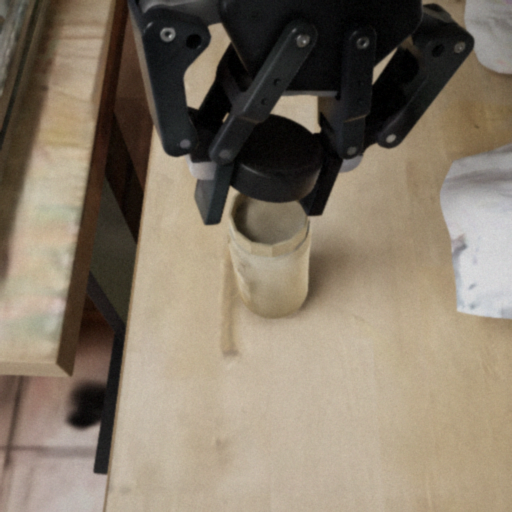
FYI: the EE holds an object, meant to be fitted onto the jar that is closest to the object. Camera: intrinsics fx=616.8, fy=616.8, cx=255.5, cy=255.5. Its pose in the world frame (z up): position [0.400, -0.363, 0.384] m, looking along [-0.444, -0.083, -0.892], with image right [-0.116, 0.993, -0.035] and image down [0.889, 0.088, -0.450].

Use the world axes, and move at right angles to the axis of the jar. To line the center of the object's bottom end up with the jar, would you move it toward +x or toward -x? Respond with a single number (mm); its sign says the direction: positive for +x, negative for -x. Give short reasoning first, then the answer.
Move to the right ≈ 0.6 mm, along [-0.14, 0.99, 0.00]
Move further from the camera ≈ -0.4 mm, along [-0.99, -0.14, 0.00]
x: 0.6 × -0.14 + -0.4 × -0.99 = 0.3 mm
=> +0.3

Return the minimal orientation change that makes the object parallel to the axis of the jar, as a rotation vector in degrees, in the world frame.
[12, 19, 0]

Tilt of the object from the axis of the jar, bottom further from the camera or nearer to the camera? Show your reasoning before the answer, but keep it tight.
Bottom at [266, 168]
10 mm back along its center line: [270, 151]
If it were straight, that would be at [265, 156]
The difference has a component of 5.2 px further from the camera
At about 1.77 px/mm, that's 5.2 / 1.77 = 2.9 mm
Its upper end leans asin(2.9 / 10) = 17° that way, so its bottom points nearer to the camera
=> Nearer

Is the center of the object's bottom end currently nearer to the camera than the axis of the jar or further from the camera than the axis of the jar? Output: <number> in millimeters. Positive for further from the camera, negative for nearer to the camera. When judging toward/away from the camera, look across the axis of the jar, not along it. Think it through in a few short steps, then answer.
Bottom at [266, 168], jar at [268, 211]
Gap along the axis ≈ 39.1 mm
Pushed straight on, it lands at [267, 211]
Its miss has a component of 0.6 px further from the camera
Scale that way ≈ 1.62 px/mm
Offset = 0.6 / 1.62 = 0.4 mm
=> +0.4

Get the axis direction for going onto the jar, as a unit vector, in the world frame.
[0.00, 0.00, -1.00]

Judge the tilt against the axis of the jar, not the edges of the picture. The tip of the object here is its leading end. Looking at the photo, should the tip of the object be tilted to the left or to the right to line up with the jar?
To the right.

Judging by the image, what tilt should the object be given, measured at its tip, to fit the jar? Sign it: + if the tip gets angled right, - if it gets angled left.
14°
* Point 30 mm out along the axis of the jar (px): [267, 180]
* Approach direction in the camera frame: [0.03, 0.45, 0.89]
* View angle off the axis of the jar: 31°
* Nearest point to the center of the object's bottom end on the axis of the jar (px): [267, 169]
